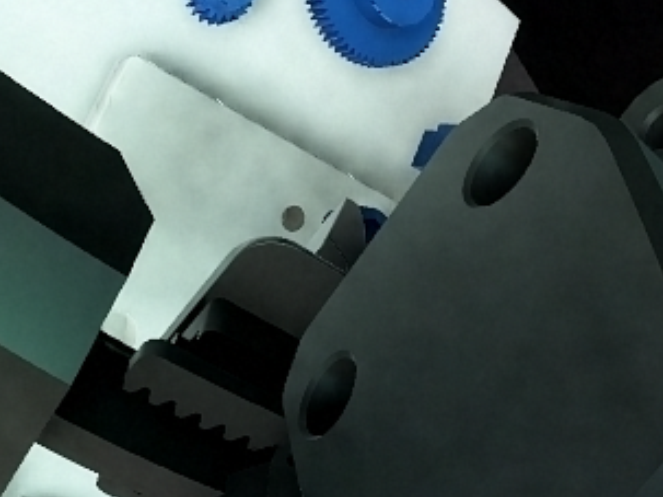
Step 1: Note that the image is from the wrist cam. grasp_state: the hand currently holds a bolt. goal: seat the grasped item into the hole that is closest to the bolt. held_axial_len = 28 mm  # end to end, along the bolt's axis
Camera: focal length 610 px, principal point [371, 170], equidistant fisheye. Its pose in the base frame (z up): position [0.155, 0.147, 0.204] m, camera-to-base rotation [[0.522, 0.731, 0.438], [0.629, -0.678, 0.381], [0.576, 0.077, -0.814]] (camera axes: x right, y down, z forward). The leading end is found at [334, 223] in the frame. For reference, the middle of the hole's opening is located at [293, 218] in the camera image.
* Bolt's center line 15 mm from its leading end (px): [351, 227]
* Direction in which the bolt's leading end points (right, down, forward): [-0.39, 0.00, 0.92]
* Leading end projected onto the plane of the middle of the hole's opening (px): [295, 212]

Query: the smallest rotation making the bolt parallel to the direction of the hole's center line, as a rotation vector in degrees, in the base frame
[-6, 12, 0]

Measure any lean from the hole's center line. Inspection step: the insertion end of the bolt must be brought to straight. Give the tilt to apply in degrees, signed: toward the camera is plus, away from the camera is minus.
13°

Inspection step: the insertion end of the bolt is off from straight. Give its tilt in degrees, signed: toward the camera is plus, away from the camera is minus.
-13°

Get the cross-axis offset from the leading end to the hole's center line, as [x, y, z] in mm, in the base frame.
[1.2, -2.0, 0.0]

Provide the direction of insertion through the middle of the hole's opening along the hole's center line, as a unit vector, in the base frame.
[0.00, 0.00, -1.00]
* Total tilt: 13 degrees
